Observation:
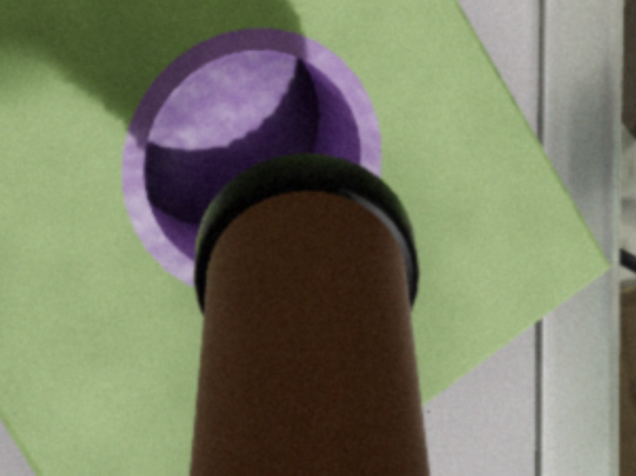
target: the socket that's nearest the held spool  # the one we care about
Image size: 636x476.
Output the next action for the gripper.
Tilt the held spool's back end 13 deg right and 14 deg toward the top of the picture, pivoting on its leading end. Shift the held spool 2 mm toward the top of the picture. Then guide it straight in.
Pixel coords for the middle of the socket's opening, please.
(254, 162)
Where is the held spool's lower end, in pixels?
(305, 249)
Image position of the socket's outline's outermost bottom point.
(254, 275)
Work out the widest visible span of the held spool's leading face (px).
219 px
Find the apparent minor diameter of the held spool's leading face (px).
196 px
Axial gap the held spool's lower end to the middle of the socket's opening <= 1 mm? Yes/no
no
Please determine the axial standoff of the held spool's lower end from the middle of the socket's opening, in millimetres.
19 mm
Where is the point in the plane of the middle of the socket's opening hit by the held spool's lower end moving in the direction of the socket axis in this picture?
(253, 185)
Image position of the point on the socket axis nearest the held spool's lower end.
(305, 223)
